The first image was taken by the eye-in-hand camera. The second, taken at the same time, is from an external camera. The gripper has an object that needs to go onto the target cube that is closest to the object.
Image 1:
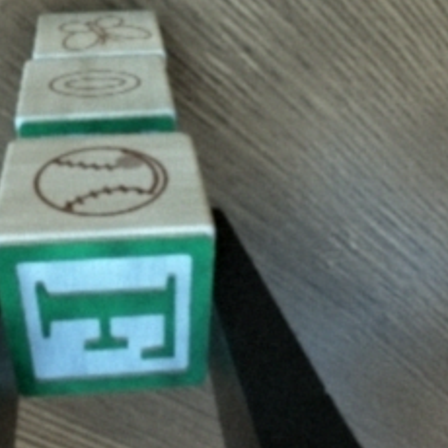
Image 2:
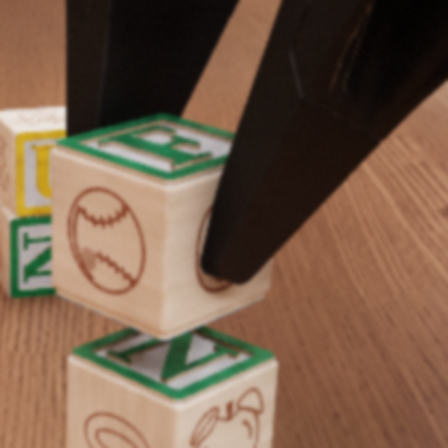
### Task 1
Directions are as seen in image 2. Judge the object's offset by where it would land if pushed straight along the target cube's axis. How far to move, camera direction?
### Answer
2 mm away from the camera.
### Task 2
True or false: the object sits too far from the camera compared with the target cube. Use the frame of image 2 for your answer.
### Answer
False
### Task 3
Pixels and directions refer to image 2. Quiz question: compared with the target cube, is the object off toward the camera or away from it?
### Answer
Toward it
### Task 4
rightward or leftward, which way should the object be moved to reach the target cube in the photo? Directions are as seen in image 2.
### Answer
rightward
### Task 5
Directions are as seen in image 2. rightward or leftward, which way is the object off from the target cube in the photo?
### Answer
leftward
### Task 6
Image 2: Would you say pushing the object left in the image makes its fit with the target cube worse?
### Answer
Yes
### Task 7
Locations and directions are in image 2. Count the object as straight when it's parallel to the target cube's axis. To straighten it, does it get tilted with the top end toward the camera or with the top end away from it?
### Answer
Top away
